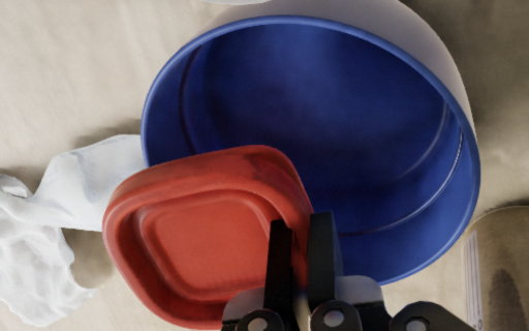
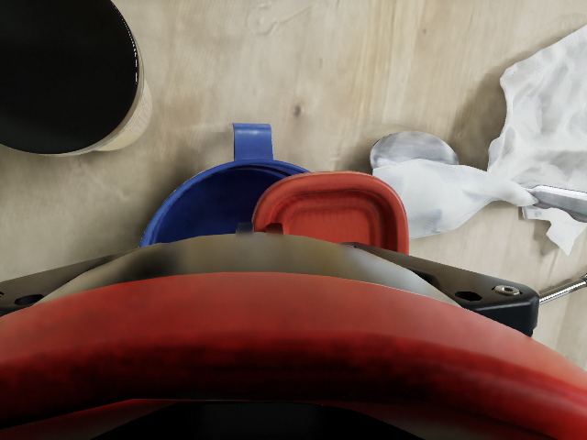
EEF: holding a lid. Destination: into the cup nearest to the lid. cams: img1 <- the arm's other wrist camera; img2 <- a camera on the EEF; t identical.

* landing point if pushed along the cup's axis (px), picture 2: (316, 246)
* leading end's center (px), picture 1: (221, 236)
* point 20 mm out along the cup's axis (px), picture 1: (283, 222)
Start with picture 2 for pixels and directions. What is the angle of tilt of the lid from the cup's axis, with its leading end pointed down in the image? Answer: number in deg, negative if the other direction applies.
-0.8
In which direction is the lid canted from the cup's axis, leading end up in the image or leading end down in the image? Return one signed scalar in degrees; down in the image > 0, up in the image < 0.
-0.8
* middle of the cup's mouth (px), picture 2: (259, 277)
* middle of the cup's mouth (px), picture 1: (297, 179)
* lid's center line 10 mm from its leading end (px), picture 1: (216, 257)
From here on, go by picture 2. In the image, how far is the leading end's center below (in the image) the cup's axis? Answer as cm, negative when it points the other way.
-1.29
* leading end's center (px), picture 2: (325, 251)
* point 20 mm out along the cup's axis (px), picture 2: (268, 291)
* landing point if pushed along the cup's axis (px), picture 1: (231, 212)
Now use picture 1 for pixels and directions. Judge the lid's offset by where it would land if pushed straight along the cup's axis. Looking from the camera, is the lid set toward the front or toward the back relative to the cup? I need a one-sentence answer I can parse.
It is set toward the back.
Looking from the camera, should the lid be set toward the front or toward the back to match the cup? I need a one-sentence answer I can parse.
It should be set toward the front.
